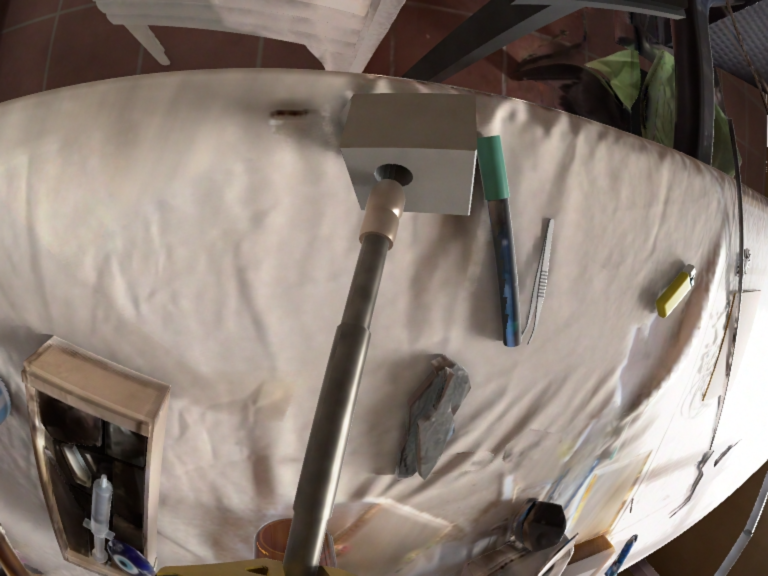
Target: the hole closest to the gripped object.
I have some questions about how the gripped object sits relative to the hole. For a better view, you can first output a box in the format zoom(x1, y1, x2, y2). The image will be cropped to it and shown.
zoom(310, 160, 490, 340)
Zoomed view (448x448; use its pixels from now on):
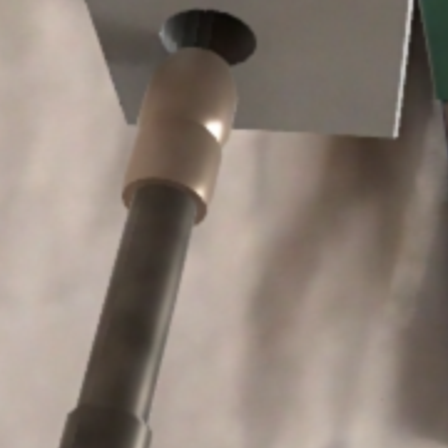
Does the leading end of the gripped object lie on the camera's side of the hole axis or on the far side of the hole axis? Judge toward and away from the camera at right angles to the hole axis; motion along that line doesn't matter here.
Far side
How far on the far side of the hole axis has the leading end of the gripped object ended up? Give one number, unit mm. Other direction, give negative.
5.5
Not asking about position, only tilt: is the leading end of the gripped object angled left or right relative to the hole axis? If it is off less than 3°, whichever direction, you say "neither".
Right
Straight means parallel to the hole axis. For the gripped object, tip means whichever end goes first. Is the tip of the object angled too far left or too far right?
Too far right
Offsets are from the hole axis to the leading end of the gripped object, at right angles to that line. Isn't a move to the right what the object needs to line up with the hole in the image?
Yes
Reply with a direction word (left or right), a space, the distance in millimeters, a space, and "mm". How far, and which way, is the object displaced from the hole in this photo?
left 0.7 mm
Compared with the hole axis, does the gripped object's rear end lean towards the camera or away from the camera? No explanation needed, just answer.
Towards
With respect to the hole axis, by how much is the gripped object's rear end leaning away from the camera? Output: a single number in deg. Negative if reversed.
-7
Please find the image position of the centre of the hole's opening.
[208, 39]
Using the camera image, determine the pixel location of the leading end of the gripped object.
[199, 66]
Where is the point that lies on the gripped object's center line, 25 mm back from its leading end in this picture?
[165, 200]
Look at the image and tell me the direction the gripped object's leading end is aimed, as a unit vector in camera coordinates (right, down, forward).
[0.19, -0.87, 0.46]
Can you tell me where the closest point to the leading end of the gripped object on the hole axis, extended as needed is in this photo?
[207, 45]
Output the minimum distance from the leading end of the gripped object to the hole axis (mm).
5.5
